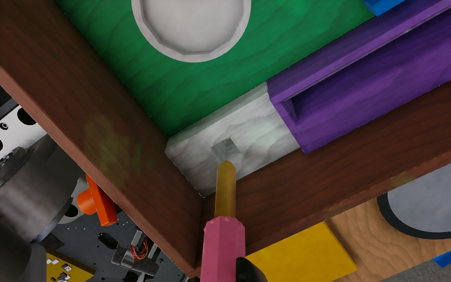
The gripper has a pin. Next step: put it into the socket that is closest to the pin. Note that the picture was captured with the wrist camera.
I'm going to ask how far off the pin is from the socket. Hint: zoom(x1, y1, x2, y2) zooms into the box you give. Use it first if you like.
zoom(170, 100, 310, 240)
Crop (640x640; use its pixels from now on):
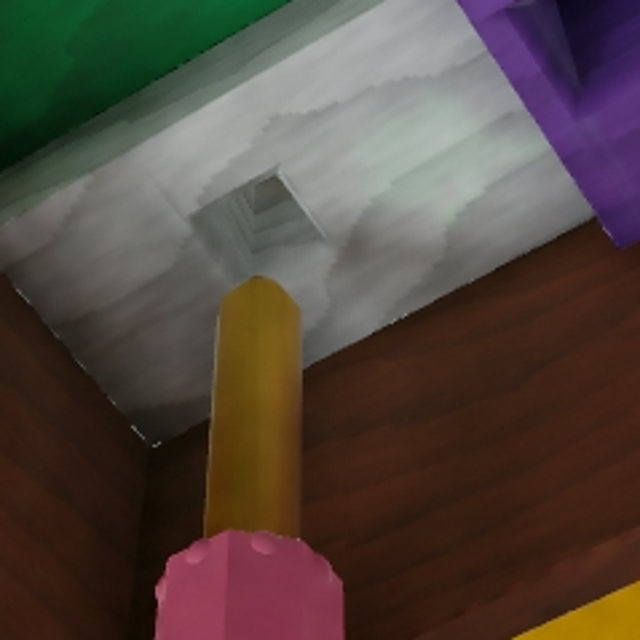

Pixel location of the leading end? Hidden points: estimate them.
[260, 290]

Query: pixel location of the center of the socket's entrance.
[263, 233]

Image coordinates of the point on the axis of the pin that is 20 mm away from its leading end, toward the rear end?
[253, 482]

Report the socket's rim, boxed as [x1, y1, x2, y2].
[191, 171, 334, 293]

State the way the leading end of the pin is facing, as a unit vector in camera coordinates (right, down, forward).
[0.02, -0.60, 0.80]

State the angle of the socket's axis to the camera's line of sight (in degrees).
31°

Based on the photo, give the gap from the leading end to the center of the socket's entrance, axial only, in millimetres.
8.9 mm

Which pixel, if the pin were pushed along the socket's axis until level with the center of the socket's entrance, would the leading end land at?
[262, 230]

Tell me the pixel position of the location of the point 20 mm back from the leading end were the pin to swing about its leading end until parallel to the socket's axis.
[254, 454]

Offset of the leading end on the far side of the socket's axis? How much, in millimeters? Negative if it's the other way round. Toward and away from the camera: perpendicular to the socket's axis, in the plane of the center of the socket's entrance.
-0.3

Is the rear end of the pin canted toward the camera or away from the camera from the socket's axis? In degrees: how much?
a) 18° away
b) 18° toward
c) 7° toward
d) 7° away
d

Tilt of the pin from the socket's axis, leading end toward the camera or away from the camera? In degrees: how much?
Toward, 7°

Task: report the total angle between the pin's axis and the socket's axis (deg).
7°
